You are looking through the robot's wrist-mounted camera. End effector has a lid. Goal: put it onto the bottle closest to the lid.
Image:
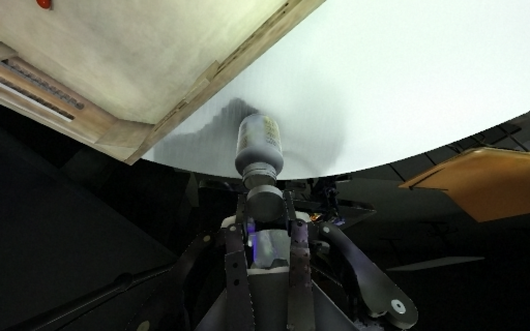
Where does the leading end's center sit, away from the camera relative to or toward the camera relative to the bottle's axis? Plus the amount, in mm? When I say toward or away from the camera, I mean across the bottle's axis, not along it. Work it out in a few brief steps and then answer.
Leading end at (265, 200), bottle at (259, 183)
Gap along the axis ≈ 12.8 mm
Pushed straight on, it lands at (264, 190)
Its miss has a component of 6.4 px away from the camera
Scale that way ≈ 0.51 px/mm
Offset = 6.4 / 0.51 = 12.5 mm
Final answer: 12.5 mm away

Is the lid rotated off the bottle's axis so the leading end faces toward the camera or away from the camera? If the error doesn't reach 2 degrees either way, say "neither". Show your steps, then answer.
If it were straight, the lid would be seen about 61° from end-on
It's seen about 39° from end-on
Its back end leans 61 - 39 = 22° toward the camera, so its leading end points away from the camera
Final answer: away

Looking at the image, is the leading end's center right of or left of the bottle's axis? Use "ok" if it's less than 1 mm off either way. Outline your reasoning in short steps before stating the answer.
Leading end at (265, 200), bottle at (259, 183)
Gap along the axis ≈ 12.8 mm
Pushed straight on, it lands at (264, 190)
Its miss has a component of 5.1 px right
Scale that way ≈ 0.92 px/mm
Offset = 5.1 / 0.92 = 5.5 mm
Final answer: right
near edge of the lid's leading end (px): (265, 184)
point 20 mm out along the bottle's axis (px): (259, 201)
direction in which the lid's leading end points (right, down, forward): [-0.03, -0.45, 0.89]
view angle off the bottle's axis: 55 degrees
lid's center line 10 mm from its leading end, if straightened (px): (265, 209)
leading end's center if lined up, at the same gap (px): (259, 194)
